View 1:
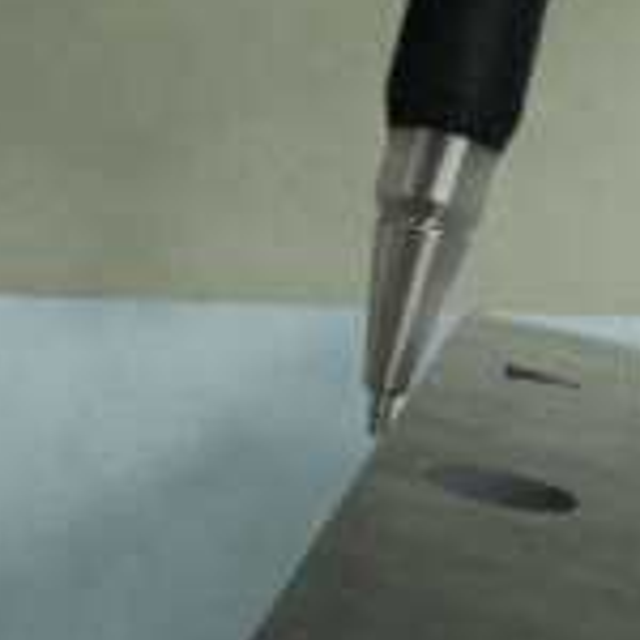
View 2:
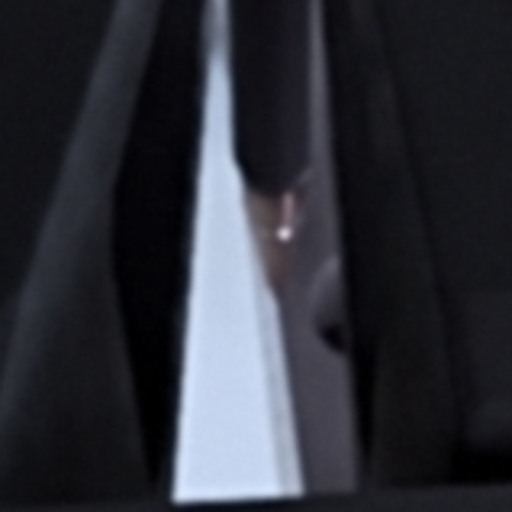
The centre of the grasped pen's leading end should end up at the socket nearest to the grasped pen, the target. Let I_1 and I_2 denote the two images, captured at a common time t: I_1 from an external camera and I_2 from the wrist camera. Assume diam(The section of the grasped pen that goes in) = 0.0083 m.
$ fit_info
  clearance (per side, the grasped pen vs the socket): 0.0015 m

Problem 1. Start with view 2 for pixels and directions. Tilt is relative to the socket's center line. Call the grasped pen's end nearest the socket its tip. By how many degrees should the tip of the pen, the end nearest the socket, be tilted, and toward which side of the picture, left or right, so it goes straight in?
3° to the left
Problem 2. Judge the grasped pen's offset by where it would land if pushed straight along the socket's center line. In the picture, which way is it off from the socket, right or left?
left
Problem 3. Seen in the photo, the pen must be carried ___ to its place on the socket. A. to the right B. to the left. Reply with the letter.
A
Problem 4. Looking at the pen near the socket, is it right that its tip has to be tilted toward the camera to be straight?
No
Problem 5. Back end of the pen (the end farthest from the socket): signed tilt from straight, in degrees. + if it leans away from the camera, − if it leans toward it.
13°
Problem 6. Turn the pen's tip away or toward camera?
away
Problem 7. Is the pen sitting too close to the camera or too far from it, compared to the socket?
Too close
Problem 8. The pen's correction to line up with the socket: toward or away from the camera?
Away
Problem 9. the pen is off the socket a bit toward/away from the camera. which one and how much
toward, 1 mm
